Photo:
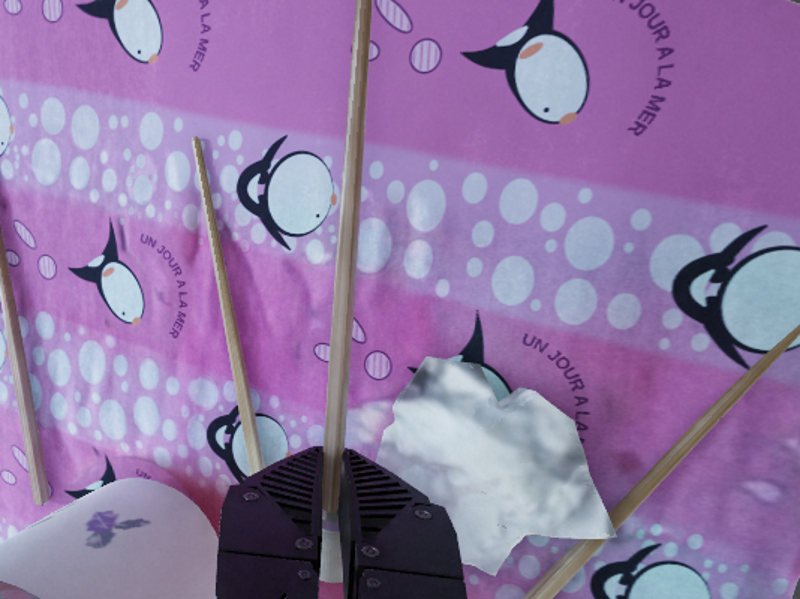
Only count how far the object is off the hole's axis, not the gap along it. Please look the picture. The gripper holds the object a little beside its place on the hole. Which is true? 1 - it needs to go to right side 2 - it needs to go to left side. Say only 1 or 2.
1

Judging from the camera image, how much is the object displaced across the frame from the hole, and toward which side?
1.5 mm toward the left

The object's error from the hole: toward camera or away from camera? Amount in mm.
Toward camera, 1.7 mm.

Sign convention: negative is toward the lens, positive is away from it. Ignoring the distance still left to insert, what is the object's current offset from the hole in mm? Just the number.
-1.7
